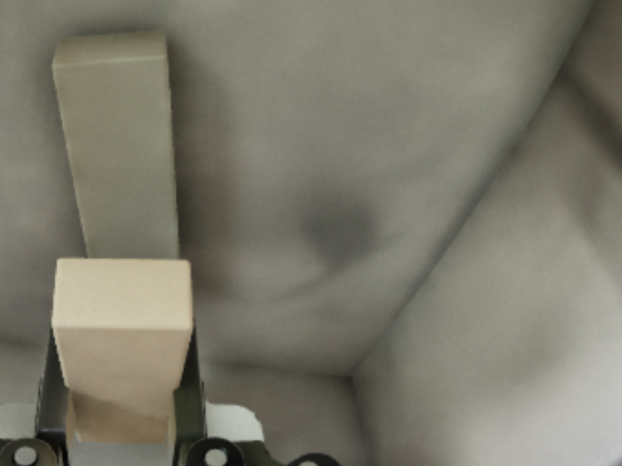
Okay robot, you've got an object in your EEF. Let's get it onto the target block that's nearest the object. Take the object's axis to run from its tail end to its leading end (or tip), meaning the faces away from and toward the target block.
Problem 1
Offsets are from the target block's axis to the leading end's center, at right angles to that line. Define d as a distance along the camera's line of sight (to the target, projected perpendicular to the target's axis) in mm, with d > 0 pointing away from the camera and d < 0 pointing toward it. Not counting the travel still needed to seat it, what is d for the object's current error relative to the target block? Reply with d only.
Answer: 22
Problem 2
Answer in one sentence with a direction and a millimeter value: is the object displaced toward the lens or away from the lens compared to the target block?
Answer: It is displaced 22 mm away from the lens.
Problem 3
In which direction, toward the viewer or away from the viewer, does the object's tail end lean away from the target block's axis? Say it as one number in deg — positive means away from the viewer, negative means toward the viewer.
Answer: 12
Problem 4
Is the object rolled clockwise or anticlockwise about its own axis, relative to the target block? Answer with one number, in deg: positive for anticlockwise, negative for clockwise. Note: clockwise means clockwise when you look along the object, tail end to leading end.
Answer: -6
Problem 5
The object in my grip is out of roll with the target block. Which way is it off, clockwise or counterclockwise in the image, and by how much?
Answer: Clockwise, by 6°.
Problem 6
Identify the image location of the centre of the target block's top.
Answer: [125, 196]
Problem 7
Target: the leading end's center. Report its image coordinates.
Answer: [122, 343]
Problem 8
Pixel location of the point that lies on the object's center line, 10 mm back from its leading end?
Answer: [122, 382]
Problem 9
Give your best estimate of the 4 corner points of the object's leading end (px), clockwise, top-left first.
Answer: [56, 255], [190, 257], [164, 397], [80, 396]
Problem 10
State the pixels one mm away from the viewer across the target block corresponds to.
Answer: 3.2
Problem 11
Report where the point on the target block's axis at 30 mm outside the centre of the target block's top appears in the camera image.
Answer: [123, 286]
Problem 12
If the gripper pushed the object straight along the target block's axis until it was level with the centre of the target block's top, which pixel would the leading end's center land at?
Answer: [124, 259]
